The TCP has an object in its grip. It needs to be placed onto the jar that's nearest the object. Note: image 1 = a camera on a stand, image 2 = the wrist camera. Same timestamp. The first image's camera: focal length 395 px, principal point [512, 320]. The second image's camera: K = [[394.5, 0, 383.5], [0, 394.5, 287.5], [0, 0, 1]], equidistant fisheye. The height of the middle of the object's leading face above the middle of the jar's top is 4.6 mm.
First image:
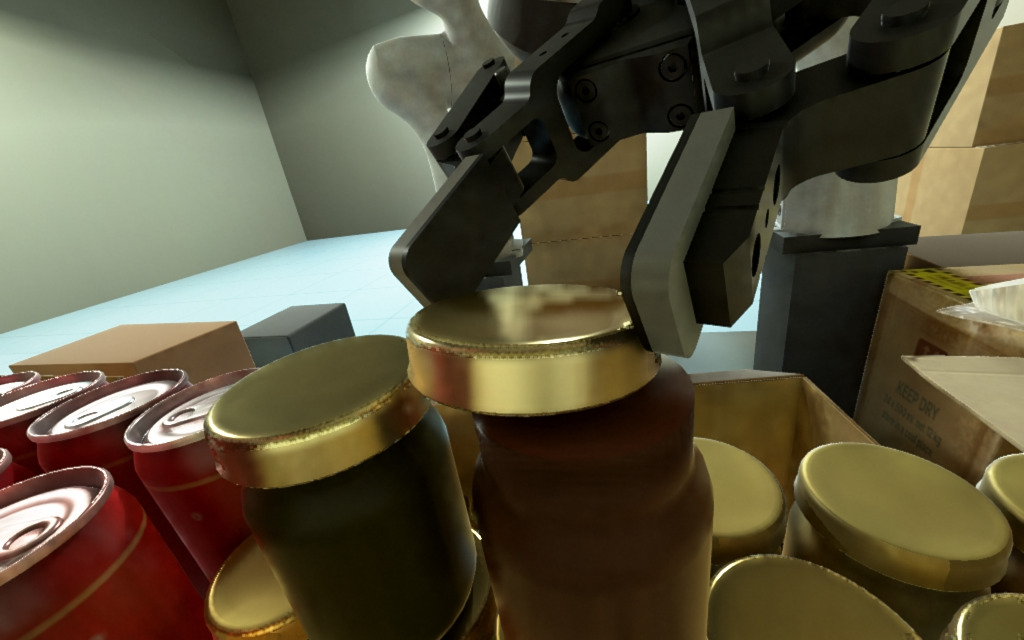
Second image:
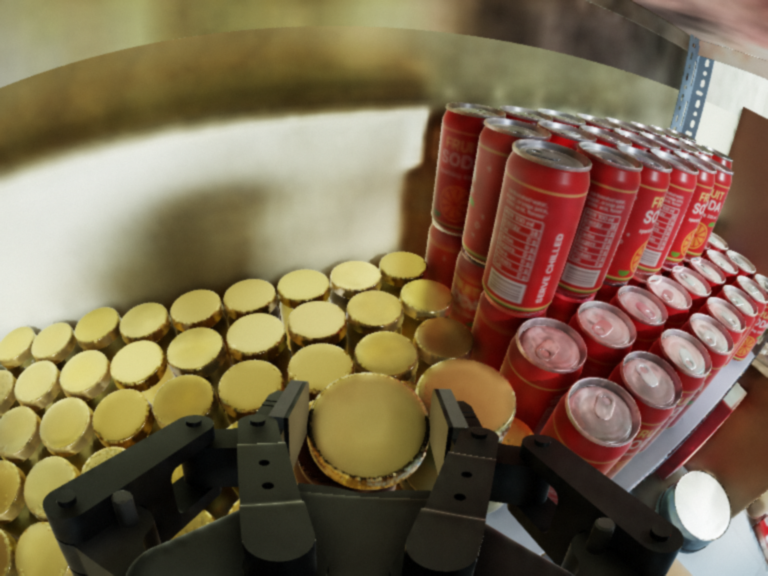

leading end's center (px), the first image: [532, 355]
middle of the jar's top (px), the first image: [576, 384]
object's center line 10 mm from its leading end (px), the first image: [529, 309]
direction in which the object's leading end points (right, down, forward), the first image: [0.07, 0.96, 0.27]
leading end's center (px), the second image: [368, 433]
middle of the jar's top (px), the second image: [344, 438]
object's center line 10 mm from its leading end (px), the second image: [368, 423]
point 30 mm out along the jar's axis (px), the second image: [342, 397]
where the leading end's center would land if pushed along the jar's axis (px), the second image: [367, 438]
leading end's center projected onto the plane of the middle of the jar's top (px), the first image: [534, 374]

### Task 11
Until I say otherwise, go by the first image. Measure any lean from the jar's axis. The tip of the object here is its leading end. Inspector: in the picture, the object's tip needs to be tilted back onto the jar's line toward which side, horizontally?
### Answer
Right

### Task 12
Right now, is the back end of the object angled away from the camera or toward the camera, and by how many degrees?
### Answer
Away from the camera, 6 degrees

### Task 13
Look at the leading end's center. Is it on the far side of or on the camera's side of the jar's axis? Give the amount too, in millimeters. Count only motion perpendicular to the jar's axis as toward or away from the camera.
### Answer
far side, 6 mm
